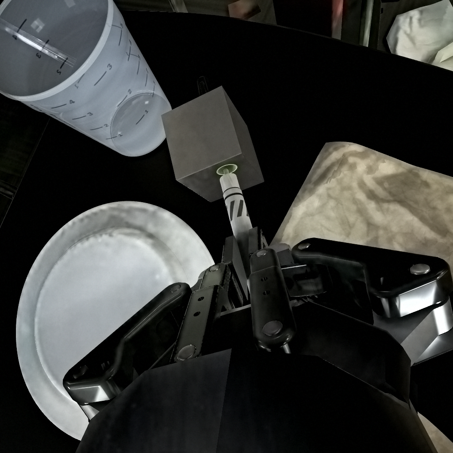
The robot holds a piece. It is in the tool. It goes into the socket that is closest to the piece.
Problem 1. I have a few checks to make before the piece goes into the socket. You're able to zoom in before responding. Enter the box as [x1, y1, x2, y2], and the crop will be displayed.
[190, 150, 290, 250]
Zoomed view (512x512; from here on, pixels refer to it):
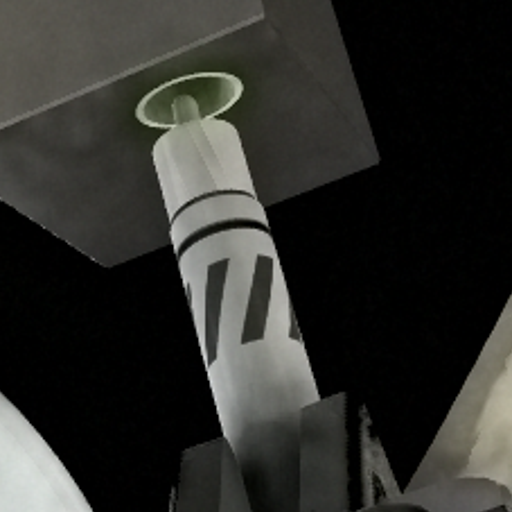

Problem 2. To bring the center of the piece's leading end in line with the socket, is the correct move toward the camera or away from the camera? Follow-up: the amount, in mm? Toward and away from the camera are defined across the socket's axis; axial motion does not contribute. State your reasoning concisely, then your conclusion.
Leading end at [181, 97], socket at [189, 100]
Gap along the axis ≈ 2.1 mm
Pushed straight in, it lands at [177, 82]
Its miss has a component of 21.2 px toward the camera
Scale that way ≈ 3.45 px/mm
Offset = 21.2 / 3.45 = 6.1 mm
Answer: away, 6.1 mm

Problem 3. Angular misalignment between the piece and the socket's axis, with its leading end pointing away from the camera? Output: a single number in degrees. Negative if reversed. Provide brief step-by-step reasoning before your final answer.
If it were straight, the piece would be seen about 64° from end-on
It's seen about 56° from end-on
Its back end leans 64 - 56 = 8° toward the camera, so its leading end points away from the camera
Answer: 8

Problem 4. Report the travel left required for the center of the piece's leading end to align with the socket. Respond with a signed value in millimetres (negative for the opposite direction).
-0.8

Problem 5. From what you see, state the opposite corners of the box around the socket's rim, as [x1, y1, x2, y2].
[143, 76, 235, 124]

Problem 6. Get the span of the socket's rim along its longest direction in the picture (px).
95 px

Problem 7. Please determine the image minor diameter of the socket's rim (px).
42 px

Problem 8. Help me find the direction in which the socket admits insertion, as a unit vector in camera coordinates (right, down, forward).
[-0.25, -0.93, 0.28]

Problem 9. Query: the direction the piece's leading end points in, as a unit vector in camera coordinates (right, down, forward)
[-0.23, -0.88, 0.41]

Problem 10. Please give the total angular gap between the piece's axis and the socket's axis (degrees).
8°
